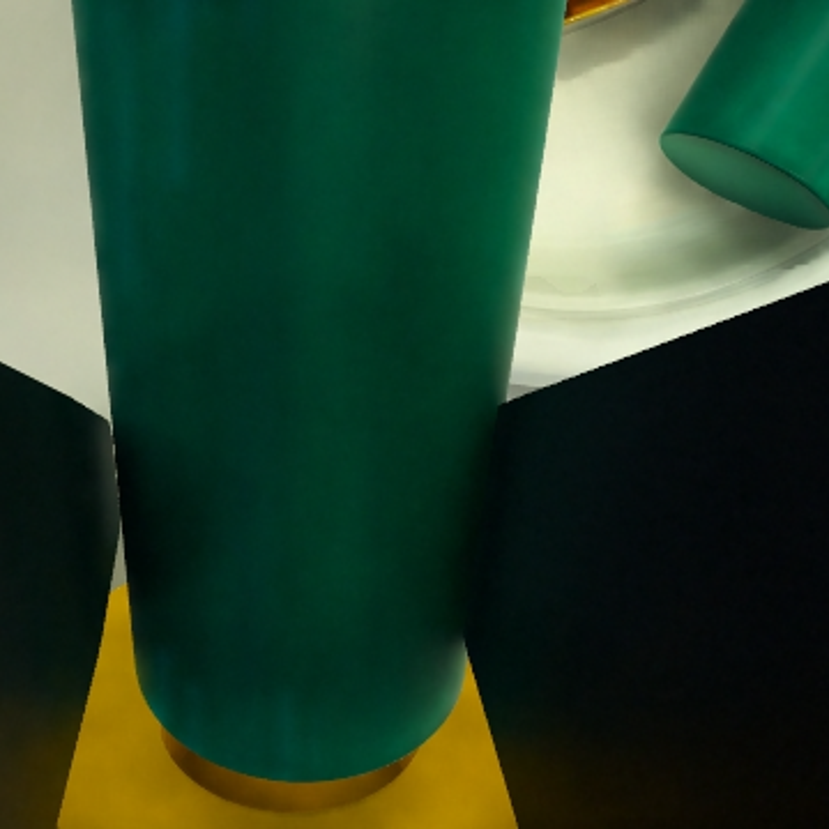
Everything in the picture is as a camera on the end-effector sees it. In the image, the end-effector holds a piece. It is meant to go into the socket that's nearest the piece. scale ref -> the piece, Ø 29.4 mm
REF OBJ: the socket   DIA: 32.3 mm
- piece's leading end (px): (300, 648)
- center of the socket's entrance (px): (291, 704)
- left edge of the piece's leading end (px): (137, 643)
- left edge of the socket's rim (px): (158, 701)
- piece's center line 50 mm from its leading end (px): (316, 70)
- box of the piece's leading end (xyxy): [135, 544, 464, 786]
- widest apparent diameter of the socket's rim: 267 px
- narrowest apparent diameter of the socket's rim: 192 px
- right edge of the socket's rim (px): (425, 708)
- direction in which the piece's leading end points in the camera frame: [-0.02, 0.85, 0.52]
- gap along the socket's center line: 26 mm
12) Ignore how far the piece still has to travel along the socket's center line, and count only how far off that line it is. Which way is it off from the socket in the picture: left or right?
Right
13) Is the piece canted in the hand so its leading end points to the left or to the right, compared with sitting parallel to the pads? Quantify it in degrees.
right, 1 degree
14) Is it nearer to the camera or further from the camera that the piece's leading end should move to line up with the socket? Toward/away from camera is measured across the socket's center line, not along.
further
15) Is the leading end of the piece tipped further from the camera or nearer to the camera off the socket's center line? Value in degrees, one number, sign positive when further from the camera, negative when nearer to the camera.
+5
